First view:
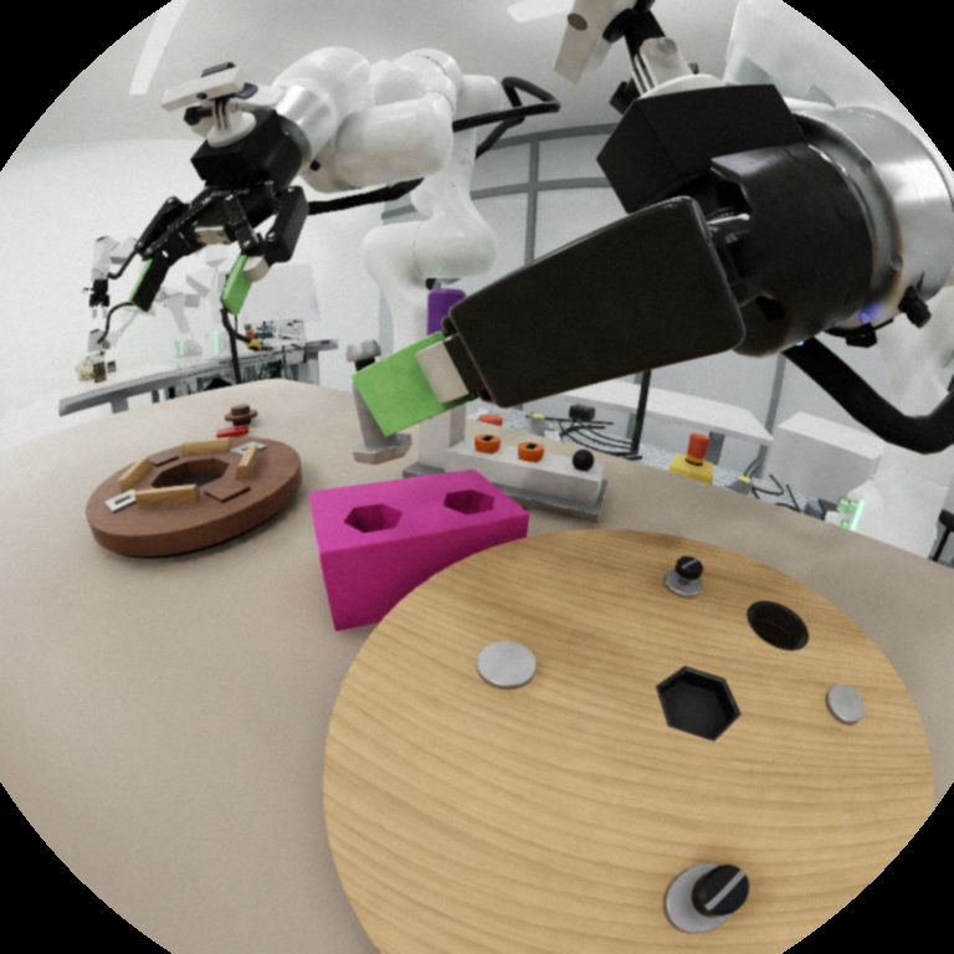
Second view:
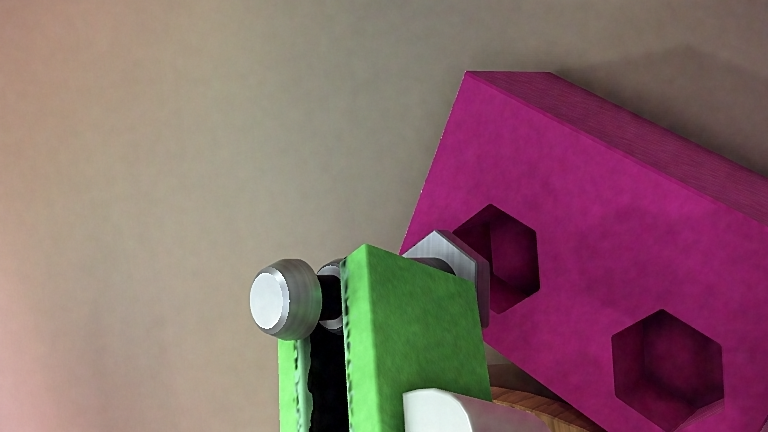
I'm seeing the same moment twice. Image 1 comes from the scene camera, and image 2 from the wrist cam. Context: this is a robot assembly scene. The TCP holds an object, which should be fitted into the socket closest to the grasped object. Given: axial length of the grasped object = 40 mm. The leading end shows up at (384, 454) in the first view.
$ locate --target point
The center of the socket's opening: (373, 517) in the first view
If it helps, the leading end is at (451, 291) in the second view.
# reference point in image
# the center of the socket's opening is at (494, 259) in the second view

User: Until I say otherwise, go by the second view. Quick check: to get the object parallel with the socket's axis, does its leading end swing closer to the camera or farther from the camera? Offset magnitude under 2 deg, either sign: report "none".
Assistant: farther

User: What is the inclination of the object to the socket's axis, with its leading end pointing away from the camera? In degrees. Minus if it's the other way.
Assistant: -3.3

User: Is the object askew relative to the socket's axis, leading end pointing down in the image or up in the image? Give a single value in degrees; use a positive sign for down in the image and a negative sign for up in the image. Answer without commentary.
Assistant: 10.4

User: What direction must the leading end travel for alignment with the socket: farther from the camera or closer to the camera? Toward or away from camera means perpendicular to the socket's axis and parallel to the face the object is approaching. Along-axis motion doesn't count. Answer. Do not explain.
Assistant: farther

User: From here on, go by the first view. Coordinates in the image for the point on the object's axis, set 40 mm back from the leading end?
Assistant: (361, 342)

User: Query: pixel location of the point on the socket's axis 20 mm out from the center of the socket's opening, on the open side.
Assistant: (370, 467)

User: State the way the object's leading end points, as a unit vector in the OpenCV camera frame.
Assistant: [0.14, 0.91, 0.39]

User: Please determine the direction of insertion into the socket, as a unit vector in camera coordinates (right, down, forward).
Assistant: [-0.05, 0.92, 0.39]

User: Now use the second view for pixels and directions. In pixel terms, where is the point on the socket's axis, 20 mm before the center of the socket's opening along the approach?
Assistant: (437, 277)

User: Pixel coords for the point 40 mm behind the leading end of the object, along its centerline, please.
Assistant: (267, 300)

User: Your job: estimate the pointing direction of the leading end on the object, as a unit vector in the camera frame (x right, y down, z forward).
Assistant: [0.72, 0.03, 0.69]

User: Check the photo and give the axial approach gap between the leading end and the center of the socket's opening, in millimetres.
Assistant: 23.4 mm

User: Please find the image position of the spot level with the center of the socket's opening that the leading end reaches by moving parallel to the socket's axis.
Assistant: (518, 268)

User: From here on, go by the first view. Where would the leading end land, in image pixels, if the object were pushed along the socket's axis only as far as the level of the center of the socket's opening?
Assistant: (387, 513)
